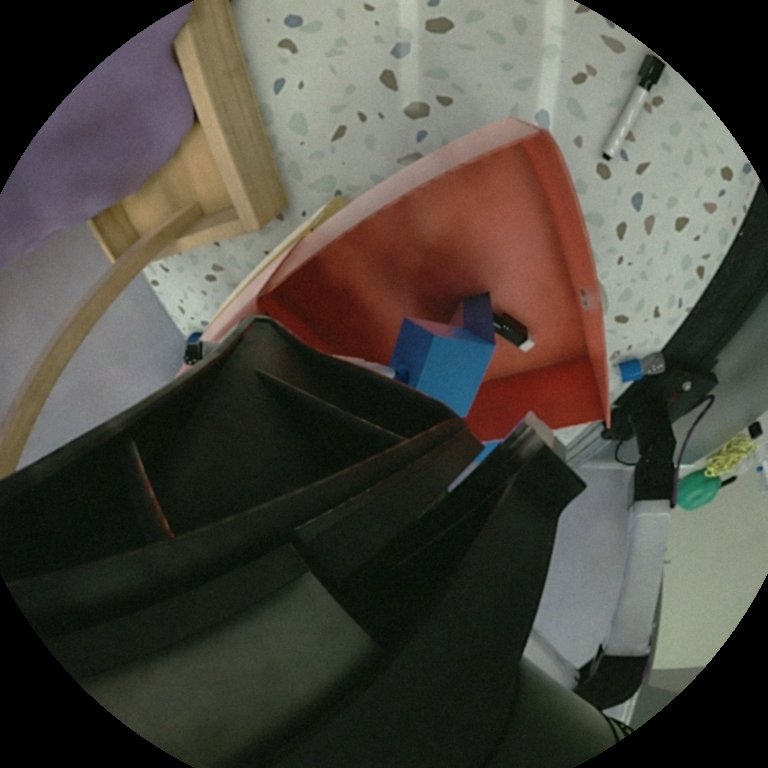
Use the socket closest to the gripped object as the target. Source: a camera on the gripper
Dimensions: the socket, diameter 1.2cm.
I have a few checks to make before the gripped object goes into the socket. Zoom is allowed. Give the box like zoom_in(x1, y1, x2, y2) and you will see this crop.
zoom_in(350, 320, 450, 420)
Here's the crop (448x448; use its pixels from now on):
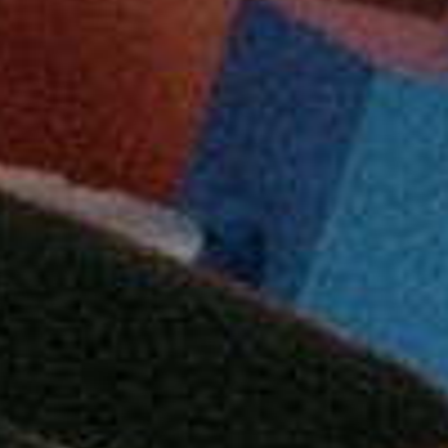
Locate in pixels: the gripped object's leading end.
[218, 240]
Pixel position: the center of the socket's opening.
[234, 258]
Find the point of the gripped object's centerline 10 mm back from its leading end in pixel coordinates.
[152, 233]
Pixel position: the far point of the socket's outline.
[203, 256]
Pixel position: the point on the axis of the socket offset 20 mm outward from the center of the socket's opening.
[72, 251]
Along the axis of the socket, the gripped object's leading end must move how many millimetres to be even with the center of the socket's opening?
2 mm
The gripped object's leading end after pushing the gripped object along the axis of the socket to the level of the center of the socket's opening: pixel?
[235, 241]
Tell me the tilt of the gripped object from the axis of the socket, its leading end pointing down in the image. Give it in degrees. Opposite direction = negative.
1.9
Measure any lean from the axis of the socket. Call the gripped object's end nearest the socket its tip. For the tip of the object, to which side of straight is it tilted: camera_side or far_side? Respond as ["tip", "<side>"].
["tip", "far_side"]
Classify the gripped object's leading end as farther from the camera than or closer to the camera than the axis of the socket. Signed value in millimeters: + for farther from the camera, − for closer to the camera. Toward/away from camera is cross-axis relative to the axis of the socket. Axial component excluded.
0
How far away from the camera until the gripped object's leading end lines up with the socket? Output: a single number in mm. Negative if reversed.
0
